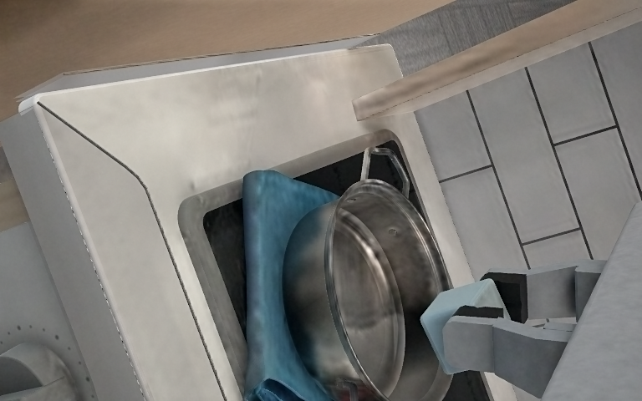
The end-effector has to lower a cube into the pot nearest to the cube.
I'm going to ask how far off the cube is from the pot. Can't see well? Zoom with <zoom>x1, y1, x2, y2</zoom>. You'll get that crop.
<zoom>140, 21, 520, 401</zoom>
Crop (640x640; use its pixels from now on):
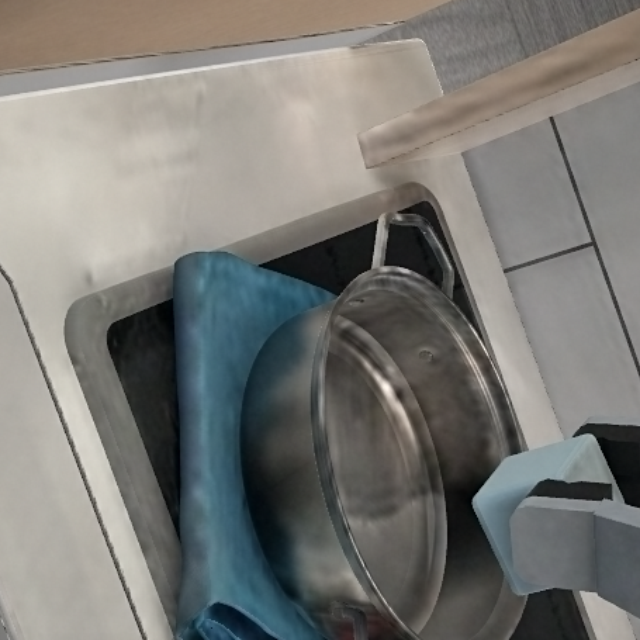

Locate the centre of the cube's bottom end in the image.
(507, 526)

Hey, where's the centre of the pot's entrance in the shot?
(436, 459)

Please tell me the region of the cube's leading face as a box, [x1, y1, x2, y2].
[466, 456, 546, 599]

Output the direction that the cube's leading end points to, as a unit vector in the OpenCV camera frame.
[-0.79, 0.30, 0.53]

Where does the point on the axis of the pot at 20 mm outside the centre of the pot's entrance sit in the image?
(506, 441)

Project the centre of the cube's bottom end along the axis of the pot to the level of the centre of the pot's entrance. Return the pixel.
(397, 550)

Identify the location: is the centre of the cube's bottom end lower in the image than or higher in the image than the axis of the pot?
lower

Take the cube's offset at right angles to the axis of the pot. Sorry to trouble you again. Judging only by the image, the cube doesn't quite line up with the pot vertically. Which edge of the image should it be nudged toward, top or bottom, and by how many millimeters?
Top, 19.0 mm

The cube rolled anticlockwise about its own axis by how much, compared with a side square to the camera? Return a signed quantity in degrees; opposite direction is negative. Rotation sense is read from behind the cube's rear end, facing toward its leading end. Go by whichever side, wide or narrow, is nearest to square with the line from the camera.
20

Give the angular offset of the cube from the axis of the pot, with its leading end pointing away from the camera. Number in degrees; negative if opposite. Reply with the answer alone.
0

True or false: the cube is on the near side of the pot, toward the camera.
True

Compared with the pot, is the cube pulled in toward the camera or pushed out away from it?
Pulled in
